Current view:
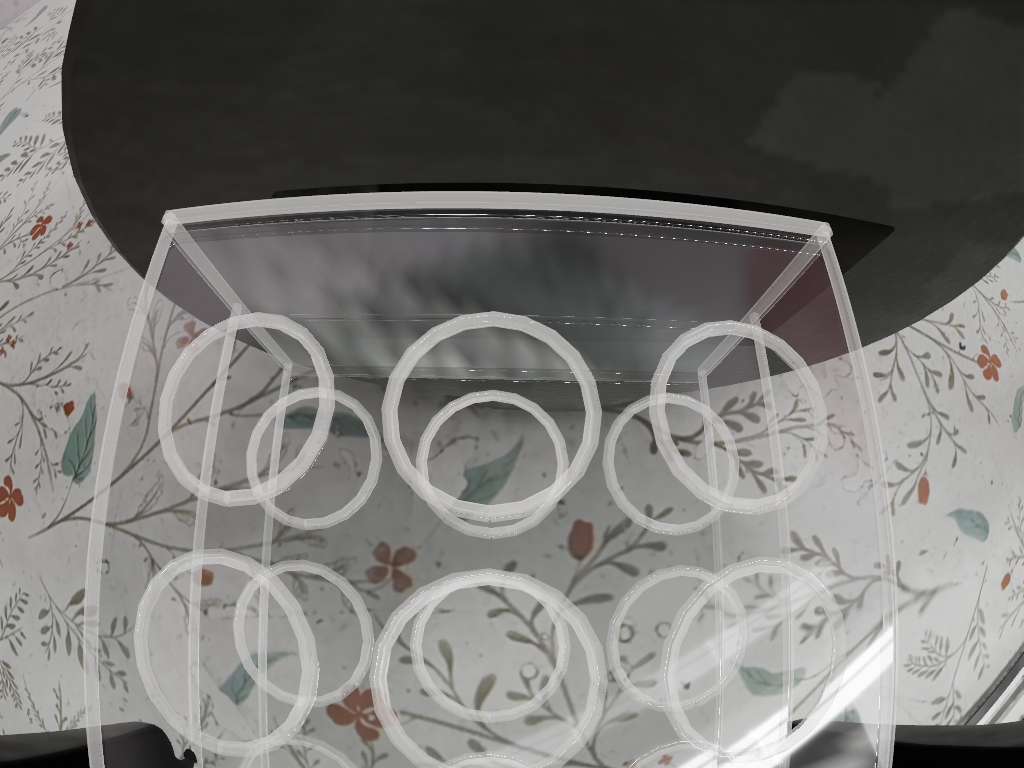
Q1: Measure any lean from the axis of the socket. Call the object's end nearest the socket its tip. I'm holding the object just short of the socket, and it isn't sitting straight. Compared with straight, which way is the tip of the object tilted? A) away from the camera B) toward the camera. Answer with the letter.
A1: A
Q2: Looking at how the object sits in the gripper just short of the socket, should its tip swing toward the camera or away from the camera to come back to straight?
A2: Its tip should swing 4.6° toward the camera.
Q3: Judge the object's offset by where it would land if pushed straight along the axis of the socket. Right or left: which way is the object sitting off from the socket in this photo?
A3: left
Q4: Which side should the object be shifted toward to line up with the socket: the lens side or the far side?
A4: the far side
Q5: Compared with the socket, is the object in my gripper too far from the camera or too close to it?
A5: It's too close to the camera.
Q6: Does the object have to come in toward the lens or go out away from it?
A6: out
